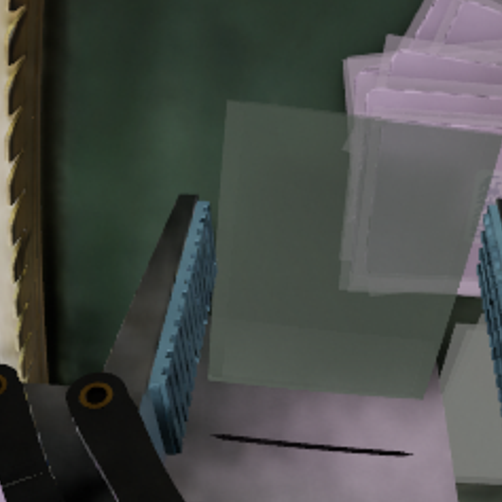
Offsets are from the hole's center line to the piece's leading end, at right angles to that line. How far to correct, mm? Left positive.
-2 mm
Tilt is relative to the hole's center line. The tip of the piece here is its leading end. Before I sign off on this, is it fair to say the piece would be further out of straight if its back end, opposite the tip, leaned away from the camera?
No
